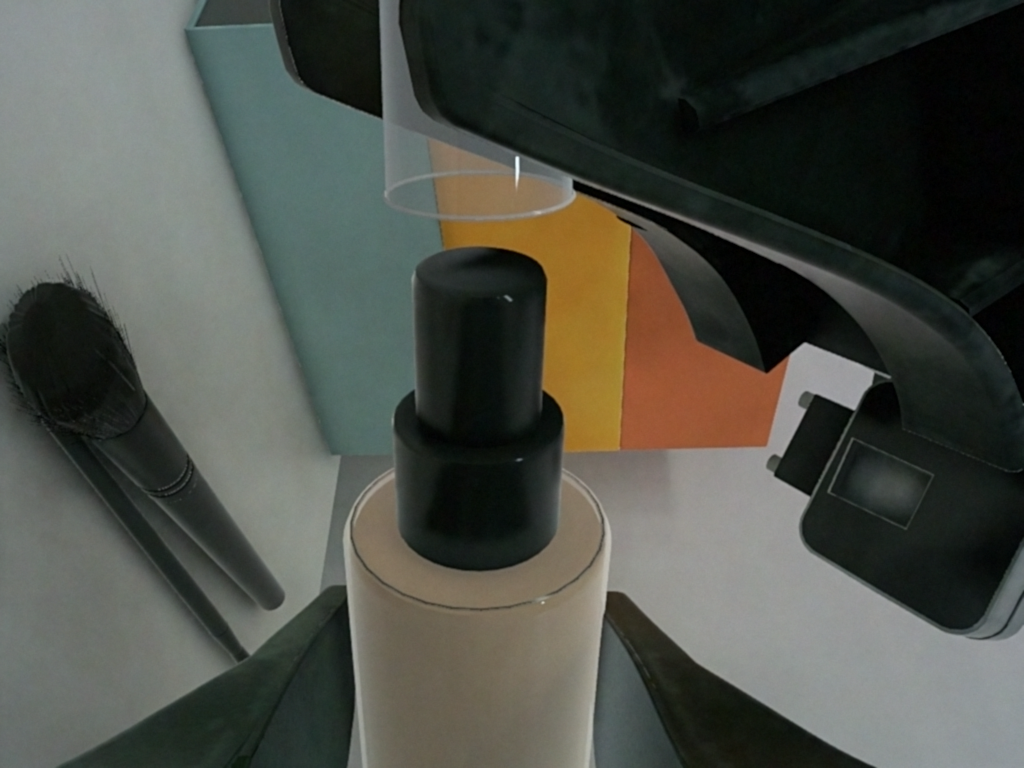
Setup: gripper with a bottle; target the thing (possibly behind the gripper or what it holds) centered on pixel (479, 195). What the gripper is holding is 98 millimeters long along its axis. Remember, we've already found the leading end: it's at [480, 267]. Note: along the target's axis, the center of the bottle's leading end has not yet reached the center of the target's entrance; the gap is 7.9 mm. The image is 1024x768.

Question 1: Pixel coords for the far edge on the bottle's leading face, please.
[479, 241]

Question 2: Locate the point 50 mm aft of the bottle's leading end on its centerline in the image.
[477, 585]

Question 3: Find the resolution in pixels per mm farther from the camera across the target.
2.1

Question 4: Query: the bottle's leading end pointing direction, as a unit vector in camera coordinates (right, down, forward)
[0.02, -0.86, -0.50]

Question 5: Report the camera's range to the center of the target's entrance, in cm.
11.1 cm

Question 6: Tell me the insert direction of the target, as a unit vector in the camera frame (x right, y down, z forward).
[0.00, -0.90, -0.43]

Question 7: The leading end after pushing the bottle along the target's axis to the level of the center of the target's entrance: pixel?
[479, 201]

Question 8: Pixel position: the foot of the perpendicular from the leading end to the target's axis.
[480, 259]

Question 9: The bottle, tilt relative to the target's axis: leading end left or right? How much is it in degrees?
Right, 1.1°

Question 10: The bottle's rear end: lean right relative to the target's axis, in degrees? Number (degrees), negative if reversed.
-1.1

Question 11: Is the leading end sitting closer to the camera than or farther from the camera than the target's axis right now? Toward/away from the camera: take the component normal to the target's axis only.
Closer

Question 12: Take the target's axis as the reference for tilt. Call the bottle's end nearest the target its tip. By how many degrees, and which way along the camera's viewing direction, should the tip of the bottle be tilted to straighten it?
4.6° away from the camera

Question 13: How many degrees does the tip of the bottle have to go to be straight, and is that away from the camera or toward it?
4.6°, away from the camera
